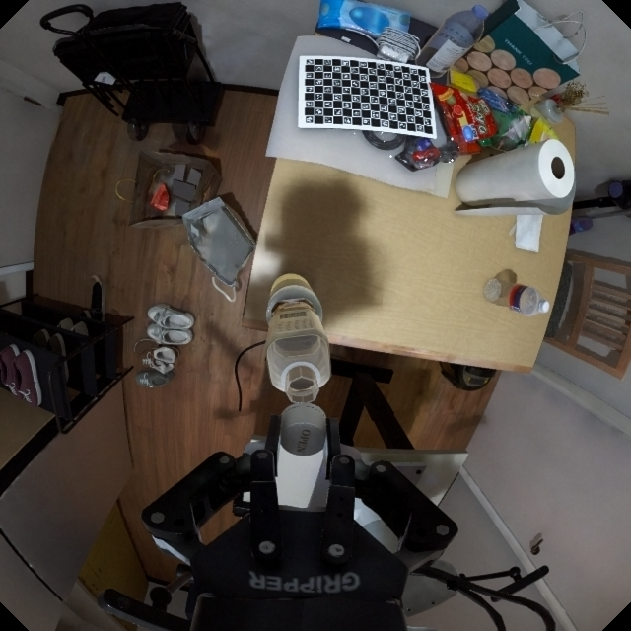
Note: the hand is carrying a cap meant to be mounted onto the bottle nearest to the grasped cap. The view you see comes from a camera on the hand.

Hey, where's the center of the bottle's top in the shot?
(302, 391)
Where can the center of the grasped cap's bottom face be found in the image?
(303, 420)
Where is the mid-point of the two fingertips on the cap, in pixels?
(303, 427)
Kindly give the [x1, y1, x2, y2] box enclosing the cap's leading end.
[280, 402, 326, 436]
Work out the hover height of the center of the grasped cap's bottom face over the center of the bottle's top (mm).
29.7 mm
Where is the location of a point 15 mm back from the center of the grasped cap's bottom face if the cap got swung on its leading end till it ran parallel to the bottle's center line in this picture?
(304, 433)
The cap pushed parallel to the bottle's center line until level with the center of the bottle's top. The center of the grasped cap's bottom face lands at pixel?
(301, 398)
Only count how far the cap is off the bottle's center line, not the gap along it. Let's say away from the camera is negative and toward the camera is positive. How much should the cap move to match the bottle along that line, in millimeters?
+6.4 mm
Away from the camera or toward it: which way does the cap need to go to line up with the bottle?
toward
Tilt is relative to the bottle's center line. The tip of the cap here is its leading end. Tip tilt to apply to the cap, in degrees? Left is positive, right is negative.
+5°
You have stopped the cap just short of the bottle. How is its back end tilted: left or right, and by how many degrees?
Left, 5°
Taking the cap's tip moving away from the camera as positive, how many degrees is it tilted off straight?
-4°
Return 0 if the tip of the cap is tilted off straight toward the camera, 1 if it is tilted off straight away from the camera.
0
